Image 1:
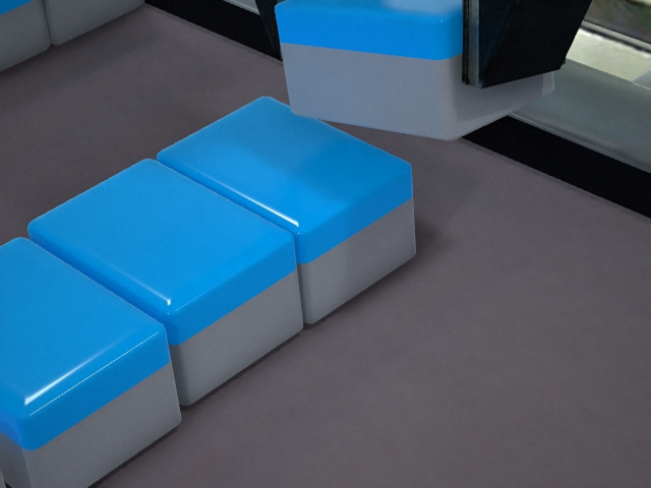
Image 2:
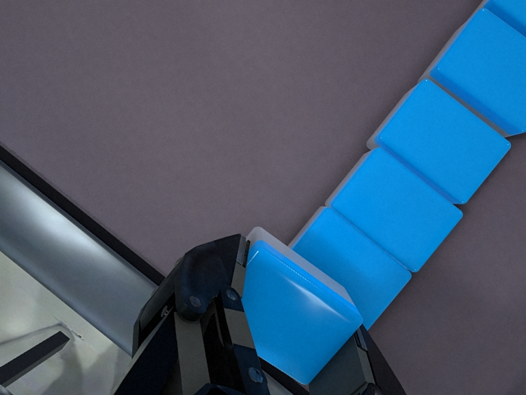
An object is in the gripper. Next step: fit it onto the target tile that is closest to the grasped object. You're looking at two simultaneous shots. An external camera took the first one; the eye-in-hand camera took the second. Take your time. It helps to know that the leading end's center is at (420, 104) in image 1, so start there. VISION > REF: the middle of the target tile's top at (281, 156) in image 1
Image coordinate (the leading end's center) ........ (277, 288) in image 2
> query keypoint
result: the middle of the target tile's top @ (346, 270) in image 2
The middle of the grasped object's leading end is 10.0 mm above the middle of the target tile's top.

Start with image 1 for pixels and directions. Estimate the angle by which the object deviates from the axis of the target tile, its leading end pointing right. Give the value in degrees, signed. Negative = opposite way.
+4

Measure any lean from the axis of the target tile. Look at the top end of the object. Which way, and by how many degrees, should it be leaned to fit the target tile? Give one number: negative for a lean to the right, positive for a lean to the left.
-4°

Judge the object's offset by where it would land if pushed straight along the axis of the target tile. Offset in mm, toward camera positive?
-1.4 mm

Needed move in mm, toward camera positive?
1.4 mm

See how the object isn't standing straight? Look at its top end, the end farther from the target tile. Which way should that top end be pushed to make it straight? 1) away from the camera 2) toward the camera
2

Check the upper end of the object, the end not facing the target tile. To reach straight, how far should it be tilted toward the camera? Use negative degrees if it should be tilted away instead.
14°

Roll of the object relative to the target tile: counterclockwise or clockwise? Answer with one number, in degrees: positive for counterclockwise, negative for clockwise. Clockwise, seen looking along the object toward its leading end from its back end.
+2

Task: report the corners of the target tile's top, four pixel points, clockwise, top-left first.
(151, 152), (265, 90), (415, 161), (299, 233)

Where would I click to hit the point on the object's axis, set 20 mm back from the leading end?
(409, 19)

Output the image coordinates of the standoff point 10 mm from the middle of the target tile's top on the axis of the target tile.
(276, 119)

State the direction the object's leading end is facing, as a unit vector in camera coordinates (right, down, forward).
[0.14, 0.92, 0.37]

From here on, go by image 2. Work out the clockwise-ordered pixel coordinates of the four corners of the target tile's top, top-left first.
(329, 205), (415, 275), (364, 335), (279, 265)

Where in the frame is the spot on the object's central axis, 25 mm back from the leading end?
(284, 318)

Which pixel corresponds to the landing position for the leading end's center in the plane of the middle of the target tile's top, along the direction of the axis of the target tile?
(277, 283)

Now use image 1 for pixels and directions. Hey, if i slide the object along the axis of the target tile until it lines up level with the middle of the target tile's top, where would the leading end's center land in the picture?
(422, 141)

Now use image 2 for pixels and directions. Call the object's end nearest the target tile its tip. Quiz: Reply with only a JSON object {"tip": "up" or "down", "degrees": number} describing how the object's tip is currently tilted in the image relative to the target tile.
{"tip": "up", "degrees": 13}
